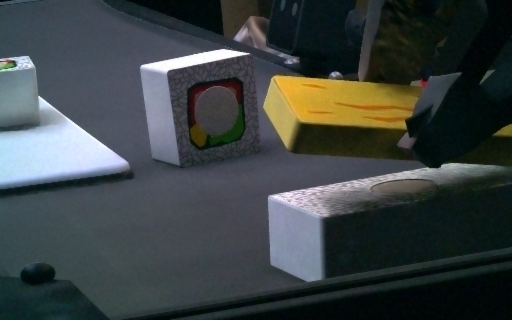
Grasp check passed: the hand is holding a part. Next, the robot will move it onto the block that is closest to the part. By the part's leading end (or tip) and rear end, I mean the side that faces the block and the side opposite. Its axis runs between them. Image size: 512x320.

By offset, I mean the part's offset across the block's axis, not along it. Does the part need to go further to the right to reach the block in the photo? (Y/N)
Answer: Y
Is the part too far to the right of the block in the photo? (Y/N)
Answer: N
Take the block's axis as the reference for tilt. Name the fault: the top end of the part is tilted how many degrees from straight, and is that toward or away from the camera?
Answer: 18 degrees toward the camera
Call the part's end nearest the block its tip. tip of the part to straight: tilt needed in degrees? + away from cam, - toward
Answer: -18°
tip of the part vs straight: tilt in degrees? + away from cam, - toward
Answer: +18°
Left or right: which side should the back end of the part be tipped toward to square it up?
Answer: Left
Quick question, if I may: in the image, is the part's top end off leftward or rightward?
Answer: It is off 20° rightward.
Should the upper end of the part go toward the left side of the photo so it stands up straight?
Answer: Yes
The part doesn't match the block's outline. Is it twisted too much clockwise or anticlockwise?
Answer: clockwise
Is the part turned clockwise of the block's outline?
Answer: Yes.
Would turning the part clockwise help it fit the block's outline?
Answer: No.
